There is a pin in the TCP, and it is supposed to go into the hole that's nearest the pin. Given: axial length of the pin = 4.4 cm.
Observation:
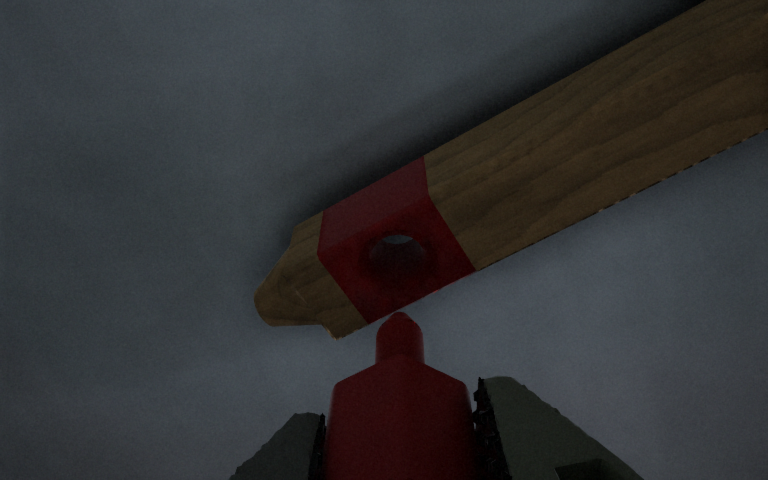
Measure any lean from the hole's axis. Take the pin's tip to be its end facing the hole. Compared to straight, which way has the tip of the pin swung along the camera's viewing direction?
Away from the camera
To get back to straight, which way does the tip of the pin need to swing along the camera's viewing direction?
Toward the camera
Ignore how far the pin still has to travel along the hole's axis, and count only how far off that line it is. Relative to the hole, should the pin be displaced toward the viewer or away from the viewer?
Toward the viewer
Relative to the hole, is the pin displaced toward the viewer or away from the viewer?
Away from the viewer
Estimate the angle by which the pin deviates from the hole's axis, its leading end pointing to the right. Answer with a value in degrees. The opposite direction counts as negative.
0.9
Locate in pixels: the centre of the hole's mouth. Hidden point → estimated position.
(398, 265)
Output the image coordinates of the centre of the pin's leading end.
(399, 319)
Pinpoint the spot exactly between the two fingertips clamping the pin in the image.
(399, 432)
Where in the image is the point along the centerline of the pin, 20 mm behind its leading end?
(400, 402)
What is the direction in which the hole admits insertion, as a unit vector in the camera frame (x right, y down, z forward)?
[0.00, -0.50, 0.87]
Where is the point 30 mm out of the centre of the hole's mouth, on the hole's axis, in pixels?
(403, 398)
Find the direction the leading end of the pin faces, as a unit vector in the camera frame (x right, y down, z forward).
[0.02, -0.43, 0.90]
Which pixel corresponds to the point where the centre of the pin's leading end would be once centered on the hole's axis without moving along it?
(398, 282)
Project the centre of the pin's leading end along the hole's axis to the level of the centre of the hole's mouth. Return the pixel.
(398, 301)
